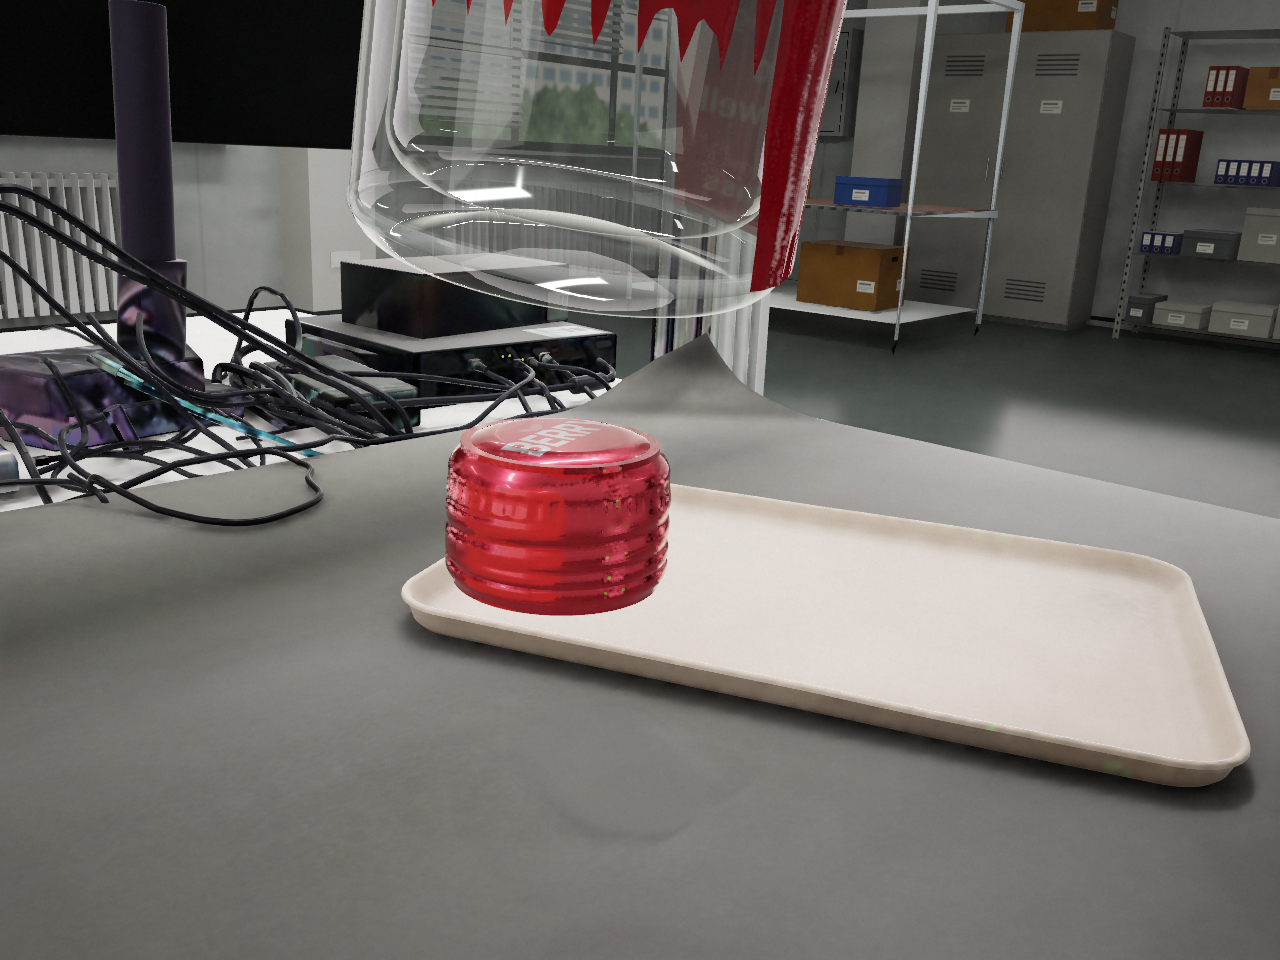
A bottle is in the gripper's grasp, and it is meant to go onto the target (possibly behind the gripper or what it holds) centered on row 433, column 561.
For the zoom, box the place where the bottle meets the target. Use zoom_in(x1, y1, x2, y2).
zoom_in(290, 0, 960, 670)
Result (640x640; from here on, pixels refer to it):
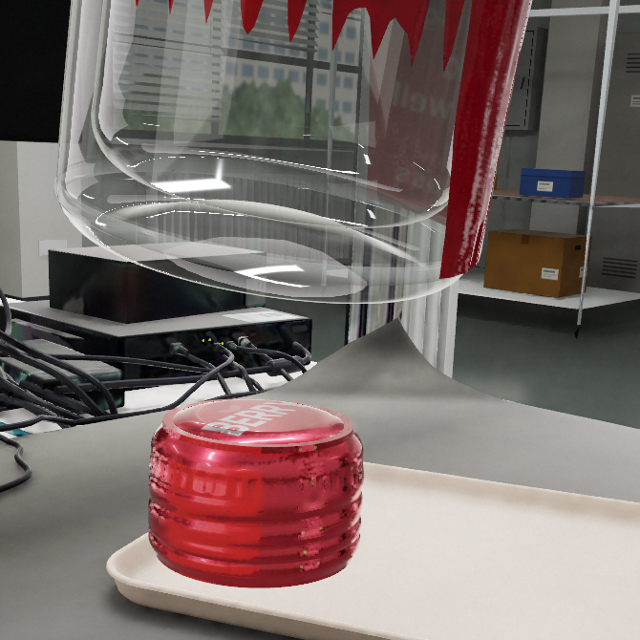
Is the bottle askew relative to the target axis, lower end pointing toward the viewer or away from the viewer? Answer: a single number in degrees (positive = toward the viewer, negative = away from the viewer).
-9
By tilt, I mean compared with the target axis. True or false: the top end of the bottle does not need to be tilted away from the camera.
False
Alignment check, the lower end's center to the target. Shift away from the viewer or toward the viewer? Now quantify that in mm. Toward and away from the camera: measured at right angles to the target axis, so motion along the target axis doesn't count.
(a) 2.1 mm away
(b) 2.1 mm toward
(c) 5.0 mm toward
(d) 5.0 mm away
c
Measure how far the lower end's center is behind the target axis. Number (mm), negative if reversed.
5.0
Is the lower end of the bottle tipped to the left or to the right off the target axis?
left
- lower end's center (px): (265, 247)
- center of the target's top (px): (259, 414)
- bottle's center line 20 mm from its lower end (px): (288, 86)
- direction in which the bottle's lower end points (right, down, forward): [-0.17, 0.89, 0.42]
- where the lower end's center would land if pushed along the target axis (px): (261, 405)
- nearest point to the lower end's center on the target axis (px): (263, 251)
